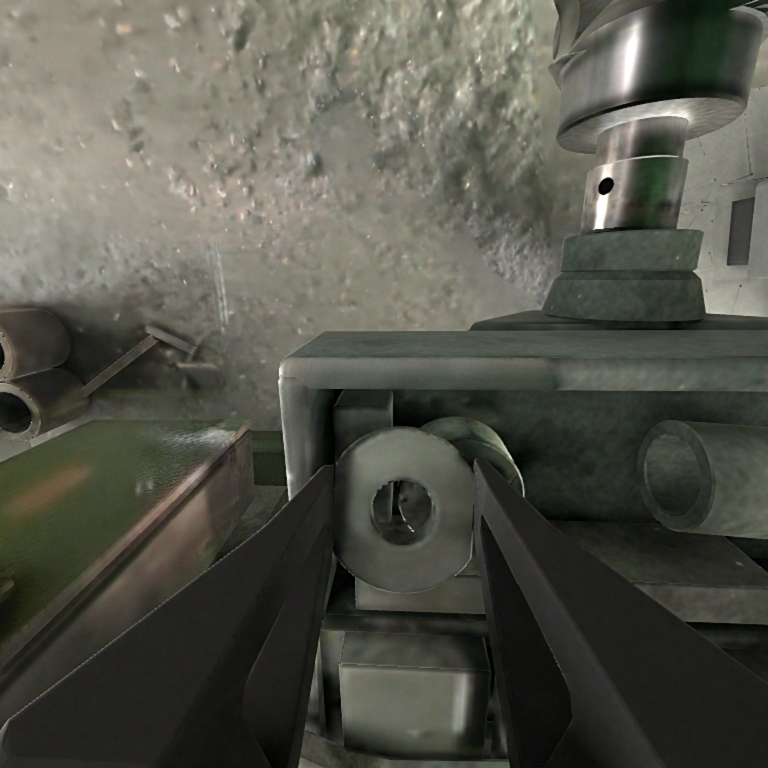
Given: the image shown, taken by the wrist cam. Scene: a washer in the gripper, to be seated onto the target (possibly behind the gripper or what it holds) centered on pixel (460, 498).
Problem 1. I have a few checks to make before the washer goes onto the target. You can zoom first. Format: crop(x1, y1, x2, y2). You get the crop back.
crop(160, 260, 590, 690)
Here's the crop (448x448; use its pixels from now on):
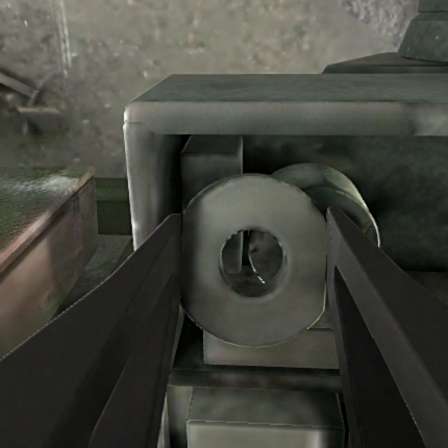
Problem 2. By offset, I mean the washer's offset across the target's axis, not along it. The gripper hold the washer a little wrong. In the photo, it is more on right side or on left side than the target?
Left side
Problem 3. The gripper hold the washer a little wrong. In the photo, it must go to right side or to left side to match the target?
Right side
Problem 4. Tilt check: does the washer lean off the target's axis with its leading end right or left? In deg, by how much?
Left, 2°
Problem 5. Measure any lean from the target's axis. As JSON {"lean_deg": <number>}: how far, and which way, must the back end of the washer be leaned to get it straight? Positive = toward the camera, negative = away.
{"lean_deg": -15}
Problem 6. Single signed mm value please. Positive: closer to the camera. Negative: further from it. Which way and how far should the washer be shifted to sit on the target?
-5.6
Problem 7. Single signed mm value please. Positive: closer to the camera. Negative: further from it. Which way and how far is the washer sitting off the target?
5.6
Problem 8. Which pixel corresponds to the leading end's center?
(252, 254)
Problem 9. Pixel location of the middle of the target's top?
(313, 248)
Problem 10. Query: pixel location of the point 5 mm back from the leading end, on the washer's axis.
(252, 259)
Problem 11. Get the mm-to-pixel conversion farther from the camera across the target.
2.9
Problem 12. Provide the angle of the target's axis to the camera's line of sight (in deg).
33°
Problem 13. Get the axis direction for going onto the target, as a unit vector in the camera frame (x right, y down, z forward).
[0.06, -0.28, 0.96]
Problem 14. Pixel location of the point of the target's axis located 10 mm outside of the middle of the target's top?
(317, 267)
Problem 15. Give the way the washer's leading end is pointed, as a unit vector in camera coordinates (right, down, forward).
[0.06, -0.01, 1.00]
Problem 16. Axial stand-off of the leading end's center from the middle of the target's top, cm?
0.92 cm
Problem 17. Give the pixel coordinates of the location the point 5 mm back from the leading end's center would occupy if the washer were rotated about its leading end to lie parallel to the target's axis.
(252, 264)
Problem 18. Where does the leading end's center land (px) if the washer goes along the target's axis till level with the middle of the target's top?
(252, 236)
